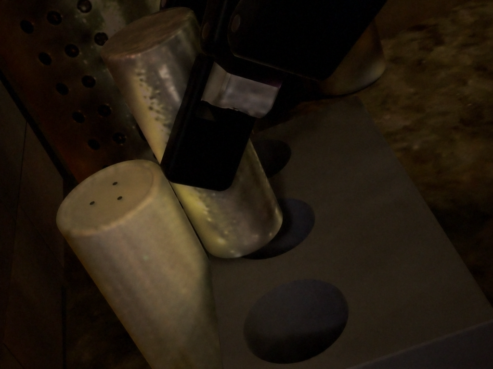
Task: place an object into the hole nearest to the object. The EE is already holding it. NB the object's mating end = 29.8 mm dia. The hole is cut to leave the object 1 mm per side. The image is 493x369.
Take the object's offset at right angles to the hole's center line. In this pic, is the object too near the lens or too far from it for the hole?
Too far
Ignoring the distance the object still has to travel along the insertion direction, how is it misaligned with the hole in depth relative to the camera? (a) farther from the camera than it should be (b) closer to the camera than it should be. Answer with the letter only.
a
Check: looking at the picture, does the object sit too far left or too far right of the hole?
Too far left
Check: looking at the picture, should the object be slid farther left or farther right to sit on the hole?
Farther right
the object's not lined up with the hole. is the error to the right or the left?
to the left
